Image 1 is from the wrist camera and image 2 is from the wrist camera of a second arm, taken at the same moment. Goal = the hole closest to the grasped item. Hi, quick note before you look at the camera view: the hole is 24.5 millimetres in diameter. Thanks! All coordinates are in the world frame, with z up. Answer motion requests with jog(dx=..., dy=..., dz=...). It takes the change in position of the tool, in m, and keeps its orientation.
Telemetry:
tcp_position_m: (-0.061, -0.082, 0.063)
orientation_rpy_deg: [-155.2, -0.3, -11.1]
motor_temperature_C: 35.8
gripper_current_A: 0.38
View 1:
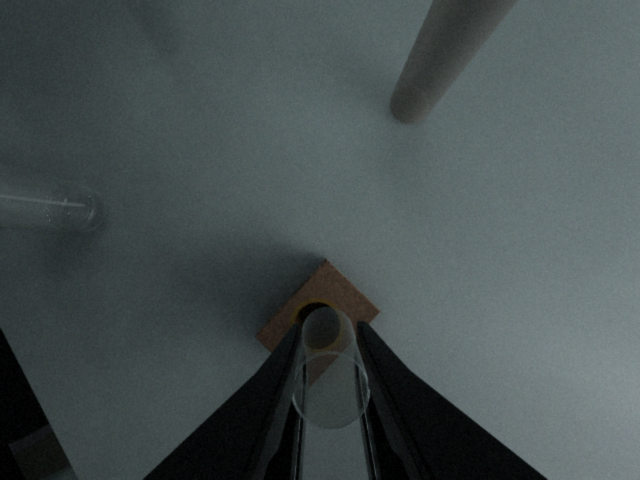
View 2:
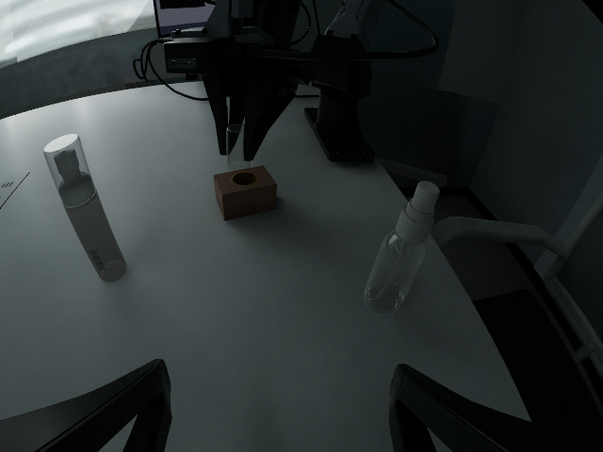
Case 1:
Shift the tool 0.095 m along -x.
jog(dx=-0.095, dy=0.000, dz=0.000)
